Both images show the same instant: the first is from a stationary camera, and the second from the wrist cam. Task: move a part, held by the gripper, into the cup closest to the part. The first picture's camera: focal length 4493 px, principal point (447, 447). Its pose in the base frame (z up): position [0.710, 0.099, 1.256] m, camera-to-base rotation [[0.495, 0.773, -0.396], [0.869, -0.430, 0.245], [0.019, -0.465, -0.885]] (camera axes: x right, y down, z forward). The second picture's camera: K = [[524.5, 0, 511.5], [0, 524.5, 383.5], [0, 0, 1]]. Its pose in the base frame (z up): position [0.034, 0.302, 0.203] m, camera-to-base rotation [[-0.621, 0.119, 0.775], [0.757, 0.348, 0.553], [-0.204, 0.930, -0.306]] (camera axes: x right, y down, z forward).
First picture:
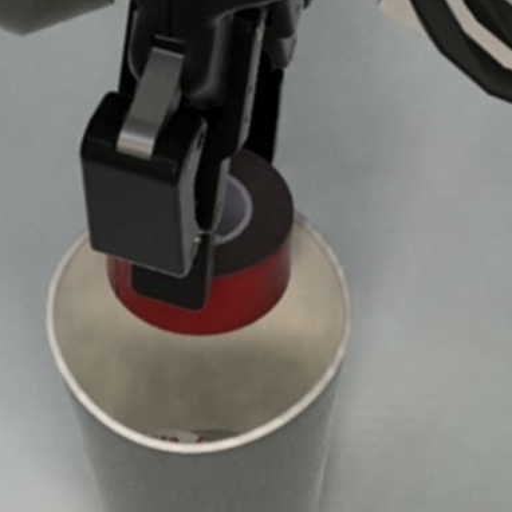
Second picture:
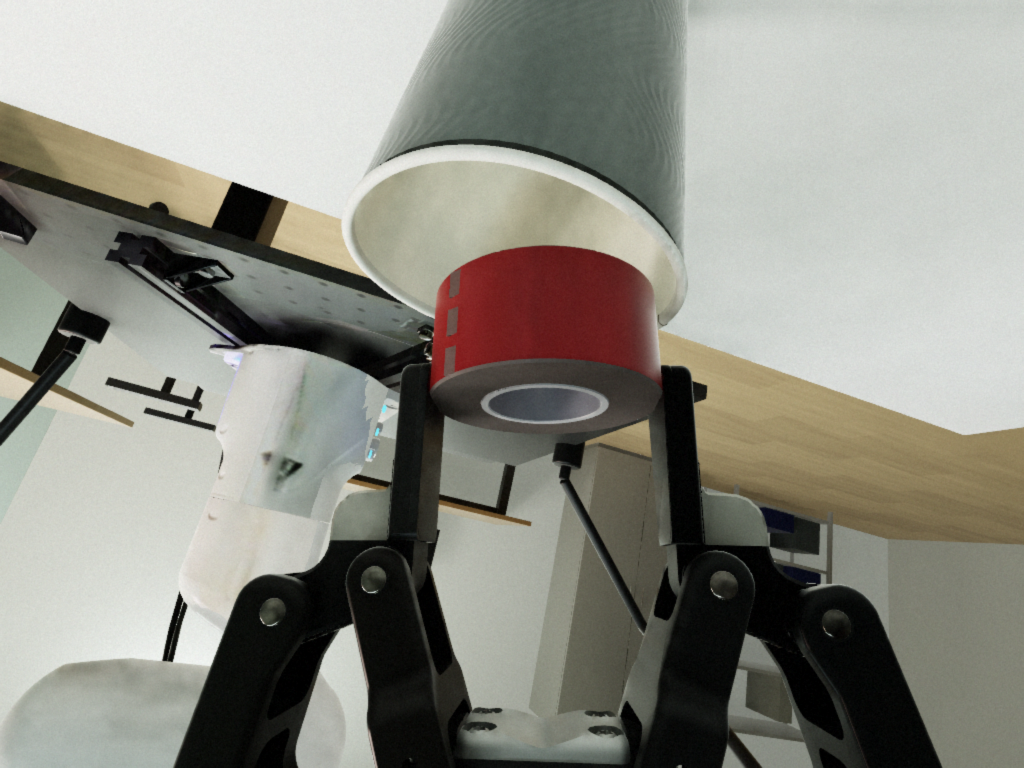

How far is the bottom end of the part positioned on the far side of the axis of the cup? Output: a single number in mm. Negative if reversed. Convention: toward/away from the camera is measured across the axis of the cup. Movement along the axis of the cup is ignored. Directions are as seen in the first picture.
10.9

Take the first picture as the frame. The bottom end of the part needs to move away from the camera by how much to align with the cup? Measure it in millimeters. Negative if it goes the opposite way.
-10.9

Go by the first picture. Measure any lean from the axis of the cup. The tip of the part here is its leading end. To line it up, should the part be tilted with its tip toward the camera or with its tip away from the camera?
Tilt it 10° with its tip away from the camera.

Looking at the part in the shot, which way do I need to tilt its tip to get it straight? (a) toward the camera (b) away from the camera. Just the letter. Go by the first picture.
b
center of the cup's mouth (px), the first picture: (199, 314)
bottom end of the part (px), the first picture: (198, 266)
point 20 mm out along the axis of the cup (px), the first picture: (197, 279)
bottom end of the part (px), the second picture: (543, 307)
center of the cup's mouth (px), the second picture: (510, 277)
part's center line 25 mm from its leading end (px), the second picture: (543, 403)
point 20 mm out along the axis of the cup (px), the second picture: (494, 347)
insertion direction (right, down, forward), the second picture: [0.20, -0.93, 0.31]
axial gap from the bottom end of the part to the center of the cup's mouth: 8.8 mm
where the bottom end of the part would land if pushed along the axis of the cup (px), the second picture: (549, 276)
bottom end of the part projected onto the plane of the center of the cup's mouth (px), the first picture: (198, 281)

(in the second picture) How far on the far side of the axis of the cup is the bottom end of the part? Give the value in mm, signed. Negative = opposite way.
-5.0
